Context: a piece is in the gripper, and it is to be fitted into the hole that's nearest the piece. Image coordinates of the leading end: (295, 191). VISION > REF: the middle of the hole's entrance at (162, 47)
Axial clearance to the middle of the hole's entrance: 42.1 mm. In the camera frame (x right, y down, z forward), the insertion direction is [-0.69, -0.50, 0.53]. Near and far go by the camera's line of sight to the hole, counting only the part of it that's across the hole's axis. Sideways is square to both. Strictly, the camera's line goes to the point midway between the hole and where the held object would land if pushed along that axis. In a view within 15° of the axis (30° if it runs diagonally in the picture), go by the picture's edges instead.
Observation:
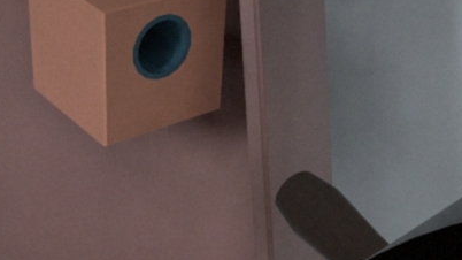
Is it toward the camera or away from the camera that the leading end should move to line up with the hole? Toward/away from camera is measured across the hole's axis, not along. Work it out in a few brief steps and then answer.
Leading end at (295, 191), hole at (162, 47)
Gap along the axis ≈ 42.1 mm
Pushed straight in, it lands at (119, 61)
Its miss has a component of 26.4 px toward the camera
Scale that way ≈ 4.74 px/mm
Offset = 26.4 / 4.74 = 5.6 mm
=> away

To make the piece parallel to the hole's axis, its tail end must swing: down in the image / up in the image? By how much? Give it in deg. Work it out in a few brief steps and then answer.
Leading end at (295, 191)
10 mm back along its center line: (341, 235)
If it were straight, that would be at (345, 228)
The difference has a component of 7.7 px down in the image
At about 7.67 px/mm, that's 7.7 / 7.67 = 1.0 mm
Its tail end leans asin(1.0 / 10) = 6° that way, so its leading end points up in the image
=> up, 6°

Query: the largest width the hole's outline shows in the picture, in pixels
59 px

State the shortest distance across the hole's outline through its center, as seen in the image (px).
43 px

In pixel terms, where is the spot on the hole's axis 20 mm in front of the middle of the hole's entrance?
(239, 101)

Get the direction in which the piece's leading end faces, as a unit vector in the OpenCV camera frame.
[-0.64, -0.59, 0.50]

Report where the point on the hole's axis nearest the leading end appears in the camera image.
(338, 170)
